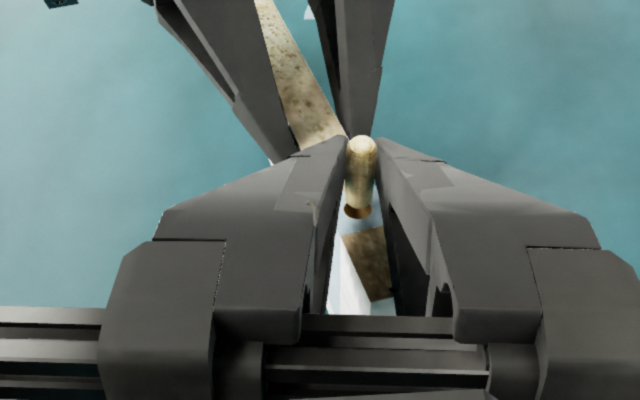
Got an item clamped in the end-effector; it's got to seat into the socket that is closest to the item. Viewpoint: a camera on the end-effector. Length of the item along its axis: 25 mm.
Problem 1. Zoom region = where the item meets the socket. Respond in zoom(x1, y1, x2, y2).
zoom(290, 90, 430, 230)
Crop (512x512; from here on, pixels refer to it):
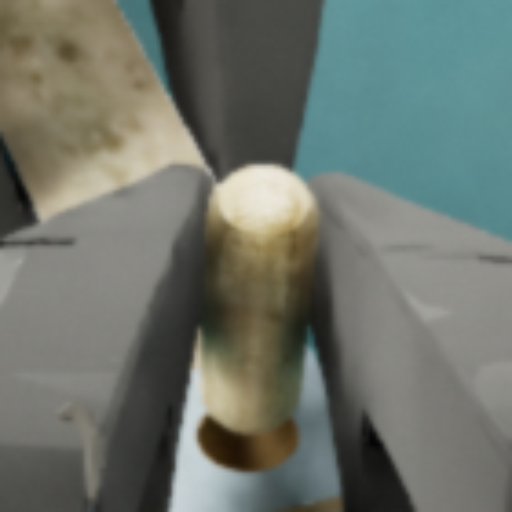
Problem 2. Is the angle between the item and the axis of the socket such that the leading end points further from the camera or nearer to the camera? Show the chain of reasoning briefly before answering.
If it were straight, the item would be seen about 47° from end-on
It's seen about 35° from end-on
Its top leans 47 - 35 = 12° nearer to the camera, so its leading end points further from the camera
=> further
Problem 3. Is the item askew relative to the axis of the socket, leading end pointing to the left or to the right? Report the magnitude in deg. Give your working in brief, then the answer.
Leading end at (249, 400)
20 mm back along its center line: (261, 242)
If it were straight, that would be at (251, 201)
The difference has a component of 9.8 px to the right
At about 13.88 px/mm, that's 9.8 / 13.88 = 0.7 mm
Its top leans asin(0.7 / 20) = 2° that way, so its leading end points to the left
=> left, 2 degrees
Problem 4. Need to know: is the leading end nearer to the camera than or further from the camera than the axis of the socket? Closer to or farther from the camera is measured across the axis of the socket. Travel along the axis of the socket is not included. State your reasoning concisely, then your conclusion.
Leading end at (249, 400), socket at (247, 435)
Gap along the axis ≈ 1.8 mm
Pushed straight in, it lands at (249, 417)
Its miss has a component of 18.4 px further from the camera
Scale that way ≈ 8.8 px/mm
Offset = 18.4 / 8.8 = 2.1 mm
=> further
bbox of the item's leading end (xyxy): [199, 359, 300, 442]
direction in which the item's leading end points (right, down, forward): [0.01, 0.57, 0.82]
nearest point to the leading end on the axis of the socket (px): (247, 419)
